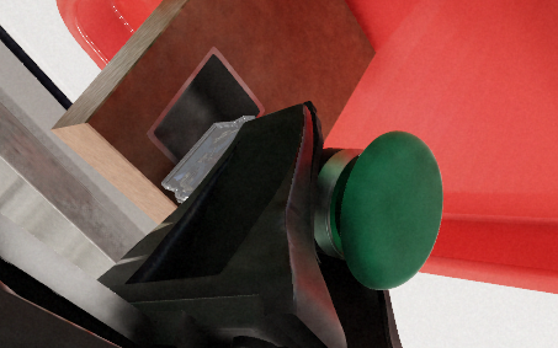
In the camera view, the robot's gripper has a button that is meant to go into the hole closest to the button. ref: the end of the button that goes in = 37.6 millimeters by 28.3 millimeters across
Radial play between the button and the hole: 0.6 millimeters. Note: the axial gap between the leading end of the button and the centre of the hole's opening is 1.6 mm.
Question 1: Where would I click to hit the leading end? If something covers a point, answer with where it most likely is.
(210, 180)

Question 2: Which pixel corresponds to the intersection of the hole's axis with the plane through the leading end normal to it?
(213, 120)

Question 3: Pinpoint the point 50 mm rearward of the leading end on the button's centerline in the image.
(323, 198)

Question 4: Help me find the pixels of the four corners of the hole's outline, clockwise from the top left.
(213, 52), (261, 110), (208, 189), (152, 133)

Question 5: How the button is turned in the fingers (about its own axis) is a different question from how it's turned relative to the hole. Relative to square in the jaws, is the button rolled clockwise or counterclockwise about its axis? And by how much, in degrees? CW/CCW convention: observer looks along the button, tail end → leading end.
clockwise, 7°

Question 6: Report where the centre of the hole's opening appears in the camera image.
(211, 121)

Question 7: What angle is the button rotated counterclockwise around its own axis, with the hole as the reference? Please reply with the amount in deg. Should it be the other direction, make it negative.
-5

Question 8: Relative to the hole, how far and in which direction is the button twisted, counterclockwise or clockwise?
It's twisted 5° clockwise.

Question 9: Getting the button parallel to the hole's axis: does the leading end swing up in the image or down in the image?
down

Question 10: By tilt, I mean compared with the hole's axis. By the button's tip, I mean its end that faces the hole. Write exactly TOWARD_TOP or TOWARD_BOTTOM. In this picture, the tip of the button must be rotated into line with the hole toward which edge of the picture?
TOWARD_BOTTOM

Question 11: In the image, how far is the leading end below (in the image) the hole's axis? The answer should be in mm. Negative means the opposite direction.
21

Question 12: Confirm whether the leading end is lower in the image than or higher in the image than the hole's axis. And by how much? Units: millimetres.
lower, 21 mm

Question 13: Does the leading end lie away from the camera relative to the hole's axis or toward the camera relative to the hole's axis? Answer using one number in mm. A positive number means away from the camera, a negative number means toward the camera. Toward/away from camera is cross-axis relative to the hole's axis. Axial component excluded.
-3

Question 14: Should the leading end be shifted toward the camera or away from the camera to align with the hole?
away

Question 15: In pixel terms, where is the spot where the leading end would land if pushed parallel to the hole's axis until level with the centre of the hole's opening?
(207, 180)
